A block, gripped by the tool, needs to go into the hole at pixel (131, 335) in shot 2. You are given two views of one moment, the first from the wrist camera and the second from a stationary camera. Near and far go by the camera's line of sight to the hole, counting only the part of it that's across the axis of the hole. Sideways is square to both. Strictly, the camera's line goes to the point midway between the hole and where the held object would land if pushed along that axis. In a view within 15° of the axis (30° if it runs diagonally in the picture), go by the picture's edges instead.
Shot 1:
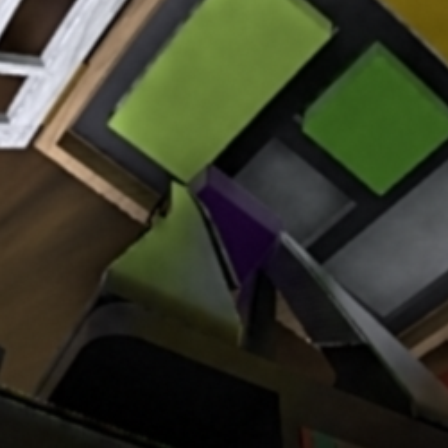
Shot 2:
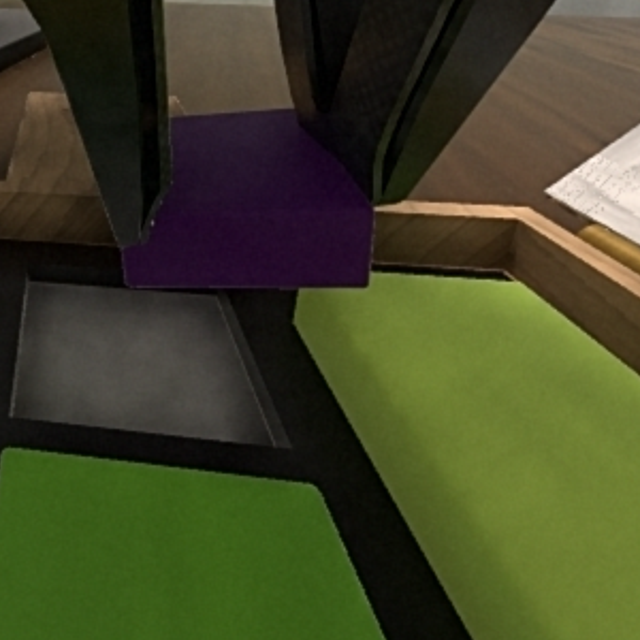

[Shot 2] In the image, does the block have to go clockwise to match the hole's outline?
No.
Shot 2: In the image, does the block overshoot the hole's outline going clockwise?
Yes.
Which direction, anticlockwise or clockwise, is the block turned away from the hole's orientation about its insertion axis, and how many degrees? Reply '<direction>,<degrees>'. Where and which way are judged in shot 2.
clockwise,5
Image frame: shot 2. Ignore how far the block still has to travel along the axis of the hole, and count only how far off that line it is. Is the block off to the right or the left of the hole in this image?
The right
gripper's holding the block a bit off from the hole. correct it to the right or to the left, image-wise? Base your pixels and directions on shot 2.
to the left
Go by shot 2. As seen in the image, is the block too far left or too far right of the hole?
Too far right
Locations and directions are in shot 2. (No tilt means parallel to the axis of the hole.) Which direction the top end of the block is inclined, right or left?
It is inclined to the left.
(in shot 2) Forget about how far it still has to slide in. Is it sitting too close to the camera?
No
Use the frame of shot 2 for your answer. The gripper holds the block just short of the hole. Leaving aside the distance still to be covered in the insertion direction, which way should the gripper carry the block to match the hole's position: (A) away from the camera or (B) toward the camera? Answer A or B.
B
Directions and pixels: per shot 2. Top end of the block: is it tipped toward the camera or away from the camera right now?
toward
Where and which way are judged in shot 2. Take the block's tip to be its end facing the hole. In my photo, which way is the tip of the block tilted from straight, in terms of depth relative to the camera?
Away from the camera
